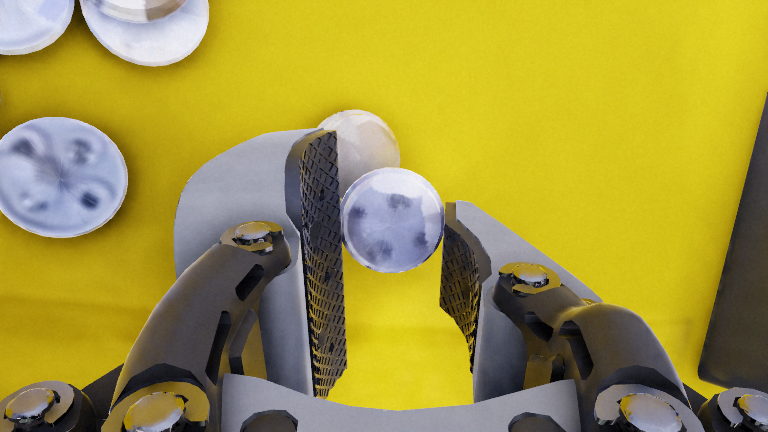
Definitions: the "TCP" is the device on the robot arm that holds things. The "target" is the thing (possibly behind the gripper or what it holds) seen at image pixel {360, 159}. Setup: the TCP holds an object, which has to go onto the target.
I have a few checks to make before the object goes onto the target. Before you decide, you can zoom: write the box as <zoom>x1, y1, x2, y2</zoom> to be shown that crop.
<zoom>130, 72, 490, 432</zoom>
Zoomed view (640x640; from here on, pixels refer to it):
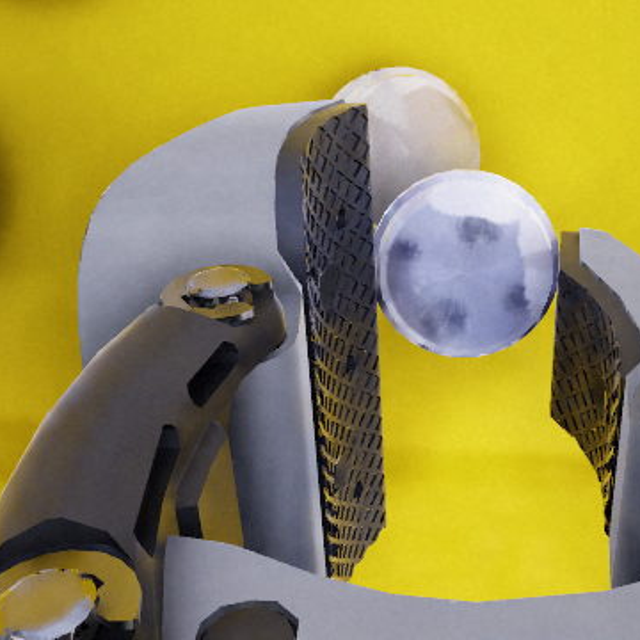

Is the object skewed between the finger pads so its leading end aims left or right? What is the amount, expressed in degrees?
Left, 2 deg

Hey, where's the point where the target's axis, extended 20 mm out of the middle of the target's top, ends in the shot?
(466, 160)

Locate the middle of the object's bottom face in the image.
(464, 261)

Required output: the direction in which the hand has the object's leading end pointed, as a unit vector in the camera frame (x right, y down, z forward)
[-0.02, -0.23, 0.97]

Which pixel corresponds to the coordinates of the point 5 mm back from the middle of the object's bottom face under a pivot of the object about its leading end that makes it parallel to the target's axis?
(479, 266)

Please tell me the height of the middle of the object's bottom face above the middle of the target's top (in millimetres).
13 mm

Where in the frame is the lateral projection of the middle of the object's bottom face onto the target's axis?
(445, 158)

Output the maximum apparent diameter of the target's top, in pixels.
158 px

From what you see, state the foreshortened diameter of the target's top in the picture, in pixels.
146 px

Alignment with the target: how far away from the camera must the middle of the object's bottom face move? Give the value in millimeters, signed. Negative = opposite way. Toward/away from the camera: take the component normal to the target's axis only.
-6

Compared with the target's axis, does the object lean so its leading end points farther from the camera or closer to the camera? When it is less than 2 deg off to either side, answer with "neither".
Farther

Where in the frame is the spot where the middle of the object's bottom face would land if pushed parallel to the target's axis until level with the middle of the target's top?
(429, 250)

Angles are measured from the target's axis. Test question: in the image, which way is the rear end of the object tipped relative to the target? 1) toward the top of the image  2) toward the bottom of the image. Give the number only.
2

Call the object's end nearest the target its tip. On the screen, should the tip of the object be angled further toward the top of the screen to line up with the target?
No

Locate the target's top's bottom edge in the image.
(394, 232)

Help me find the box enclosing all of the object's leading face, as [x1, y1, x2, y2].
[371, 169, 557, 350]

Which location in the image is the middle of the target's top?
(410, 155)

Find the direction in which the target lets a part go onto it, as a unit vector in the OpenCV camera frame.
[-0.40, -0.13, 0.91]

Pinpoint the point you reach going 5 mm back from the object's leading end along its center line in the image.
(465, 270)
